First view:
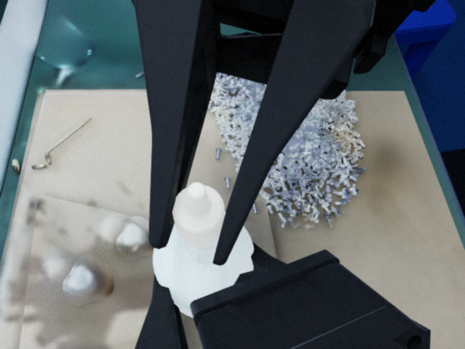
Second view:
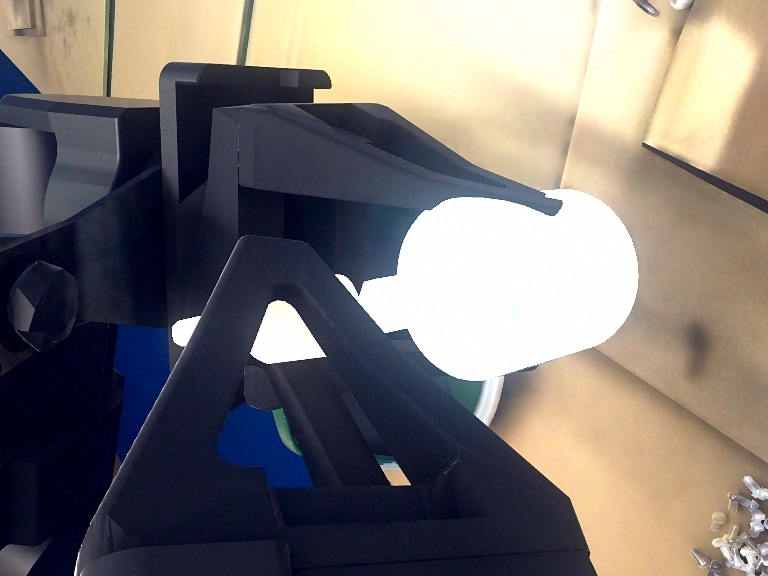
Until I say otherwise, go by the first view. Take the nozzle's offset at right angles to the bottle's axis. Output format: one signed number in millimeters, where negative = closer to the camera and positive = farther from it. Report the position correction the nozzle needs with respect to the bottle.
-2.0
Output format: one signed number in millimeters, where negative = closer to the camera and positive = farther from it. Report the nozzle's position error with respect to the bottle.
2.0
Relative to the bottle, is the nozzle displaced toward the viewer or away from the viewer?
Away from the viewer
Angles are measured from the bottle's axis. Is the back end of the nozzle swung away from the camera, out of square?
No
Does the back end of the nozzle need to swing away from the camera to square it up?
Yes
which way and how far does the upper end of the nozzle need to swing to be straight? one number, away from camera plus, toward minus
+6°
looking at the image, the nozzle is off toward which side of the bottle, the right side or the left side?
the left side
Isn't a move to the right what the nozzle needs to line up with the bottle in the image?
Yes
